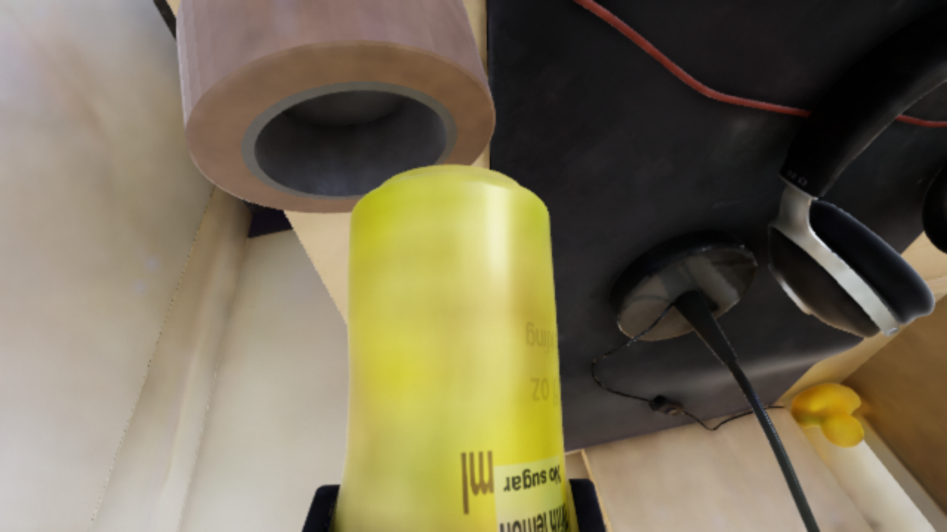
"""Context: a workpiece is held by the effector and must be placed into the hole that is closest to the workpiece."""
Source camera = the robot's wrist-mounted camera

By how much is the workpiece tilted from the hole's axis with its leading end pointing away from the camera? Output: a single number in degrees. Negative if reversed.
0
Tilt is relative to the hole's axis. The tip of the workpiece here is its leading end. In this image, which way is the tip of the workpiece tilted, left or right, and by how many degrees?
Right, 13 degrees
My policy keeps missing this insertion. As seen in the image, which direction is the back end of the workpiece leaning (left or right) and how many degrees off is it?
Left, 13 degrees
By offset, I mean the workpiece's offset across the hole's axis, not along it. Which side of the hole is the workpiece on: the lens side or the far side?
the lens side
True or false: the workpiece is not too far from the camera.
True
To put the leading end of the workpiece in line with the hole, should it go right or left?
left
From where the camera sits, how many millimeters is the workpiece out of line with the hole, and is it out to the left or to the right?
29 mm, to the right
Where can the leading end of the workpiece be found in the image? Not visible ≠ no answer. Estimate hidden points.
(451, 199)
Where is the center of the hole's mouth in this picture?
(357, 153)
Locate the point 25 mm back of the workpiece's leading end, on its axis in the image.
(451, 269)
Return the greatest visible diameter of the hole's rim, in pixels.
193
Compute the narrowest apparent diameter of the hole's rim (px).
104
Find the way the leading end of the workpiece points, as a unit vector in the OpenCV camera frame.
[-0.02, -0.96, 0.27]
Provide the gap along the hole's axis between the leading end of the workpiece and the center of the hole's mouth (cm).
2.7
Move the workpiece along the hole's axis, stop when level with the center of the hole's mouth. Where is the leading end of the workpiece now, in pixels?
(434, 131)
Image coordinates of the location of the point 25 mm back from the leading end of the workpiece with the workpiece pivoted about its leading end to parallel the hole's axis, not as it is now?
(468, 268)
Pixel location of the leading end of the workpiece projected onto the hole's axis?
(370, 221)
